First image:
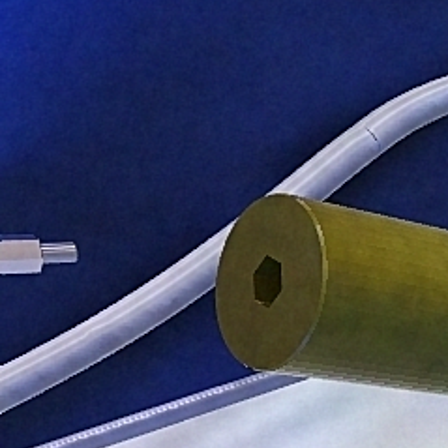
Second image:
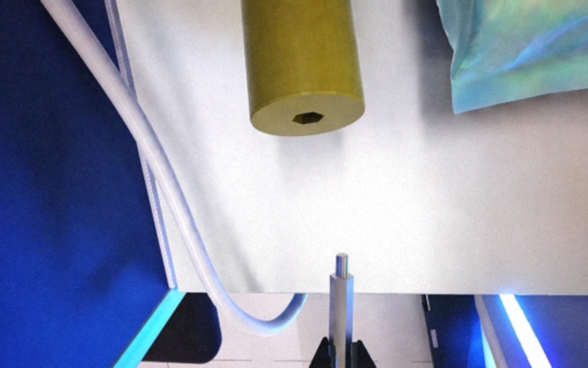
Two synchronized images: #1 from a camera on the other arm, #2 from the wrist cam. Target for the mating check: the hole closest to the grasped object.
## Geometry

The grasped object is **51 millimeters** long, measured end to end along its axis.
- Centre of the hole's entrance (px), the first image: (267, 281)
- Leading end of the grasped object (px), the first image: (74, 251)
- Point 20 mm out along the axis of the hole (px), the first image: (151, 261)
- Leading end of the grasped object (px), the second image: (342, 254)
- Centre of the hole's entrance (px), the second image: (307, 118)
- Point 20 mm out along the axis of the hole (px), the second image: (316, 196)
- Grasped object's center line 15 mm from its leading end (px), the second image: (340, 315)
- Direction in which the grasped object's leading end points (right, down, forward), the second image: [0.01, -0.99, -0.11]
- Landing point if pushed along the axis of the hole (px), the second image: (325, 115)
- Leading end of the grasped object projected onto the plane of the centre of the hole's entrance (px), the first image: (283, 288)
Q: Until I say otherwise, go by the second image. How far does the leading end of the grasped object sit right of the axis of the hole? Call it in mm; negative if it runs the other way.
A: 5
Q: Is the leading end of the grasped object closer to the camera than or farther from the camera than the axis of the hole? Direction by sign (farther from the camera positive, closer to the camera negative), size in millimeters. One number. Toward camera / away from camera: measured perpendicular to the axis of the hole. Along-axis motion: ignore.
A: -1
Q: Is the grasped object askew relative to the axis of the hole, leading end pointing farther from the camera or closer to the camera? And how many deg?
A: 16° closer
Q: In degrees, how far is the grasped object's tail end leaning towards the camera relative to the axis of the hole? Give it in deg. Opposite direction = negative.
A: -16
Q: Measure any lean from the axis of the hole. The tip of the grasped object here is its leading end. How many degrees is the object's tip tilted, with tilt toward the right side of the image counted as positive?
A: 7°
